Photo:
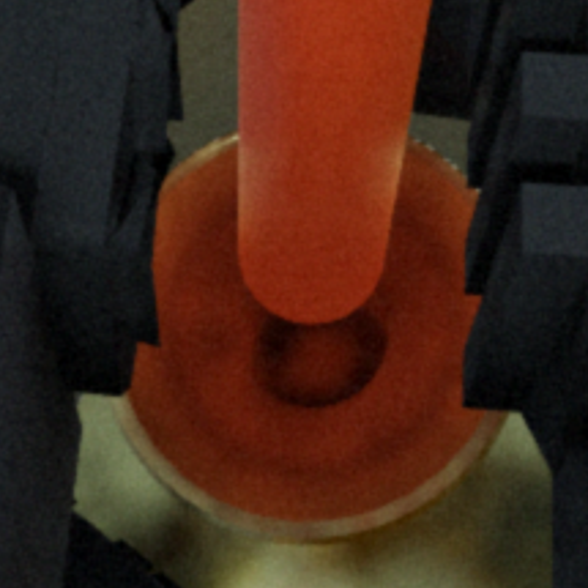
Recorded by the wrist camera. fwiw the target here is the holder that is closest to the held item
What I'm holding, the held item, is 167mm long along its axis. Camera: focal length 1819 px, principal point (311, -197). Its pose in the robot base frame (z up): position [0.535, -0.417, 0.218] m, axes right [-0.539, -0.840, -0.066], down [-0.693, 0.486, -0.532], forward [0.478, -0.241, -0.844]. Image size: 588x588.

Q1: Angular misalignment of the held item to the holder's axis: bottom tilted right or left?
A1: left
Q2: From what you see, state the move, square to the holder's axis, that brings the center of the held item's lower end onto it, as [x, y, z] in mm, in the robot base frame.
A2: [-2.5, 2.0, 0.0]
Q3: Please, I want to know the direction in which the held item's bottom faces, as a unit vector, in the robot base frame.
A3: [0.03, 0.09, -1.00]
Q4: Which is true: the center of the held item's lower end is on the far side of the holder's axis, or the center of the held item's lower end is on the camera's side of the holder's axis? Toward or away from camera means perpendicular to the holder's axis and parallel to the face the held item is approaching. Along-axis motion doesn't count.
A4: far side
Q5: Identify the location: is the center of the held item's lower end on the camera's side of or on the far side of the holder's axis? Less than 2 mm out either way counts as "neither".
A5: far side
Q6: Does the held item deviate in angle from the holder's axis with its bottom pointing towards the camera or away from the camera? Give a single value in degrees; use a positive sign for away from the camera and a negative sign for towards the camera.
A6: 0
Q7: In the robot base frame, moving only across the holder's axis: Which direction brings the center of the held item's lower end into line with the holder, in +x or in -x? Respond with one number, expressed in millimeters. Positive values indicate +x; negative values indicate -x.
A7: -2
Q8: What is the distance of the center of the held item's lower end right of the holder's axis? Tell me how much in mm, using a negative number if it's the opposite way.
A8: 1
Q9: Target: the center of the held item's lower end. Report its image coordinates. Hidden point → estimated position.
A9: (310, 256)
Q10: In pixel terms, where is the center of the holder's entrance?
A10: (310, 313)
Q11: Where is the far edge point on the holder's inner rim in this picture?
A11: (273, 139)
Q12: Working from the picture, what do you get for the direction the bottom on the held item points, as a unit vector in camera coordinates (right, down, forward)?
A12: [-0.03, 0.55, 0.83]
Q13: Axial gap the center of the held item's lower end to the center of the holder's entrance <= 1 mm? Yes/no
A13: no
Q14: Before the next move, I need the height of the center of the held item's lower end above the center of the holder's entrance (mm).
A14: 5
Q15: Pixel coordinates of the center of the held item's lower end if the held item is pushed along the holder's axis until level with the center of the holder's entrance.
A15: (314, 274)
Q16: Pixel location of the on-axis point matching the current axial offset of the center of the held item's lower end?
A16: (306, 295)
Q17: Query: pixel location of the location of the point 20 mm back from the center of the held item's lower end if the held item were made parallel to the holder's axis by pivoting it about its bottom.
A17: (292, 165)
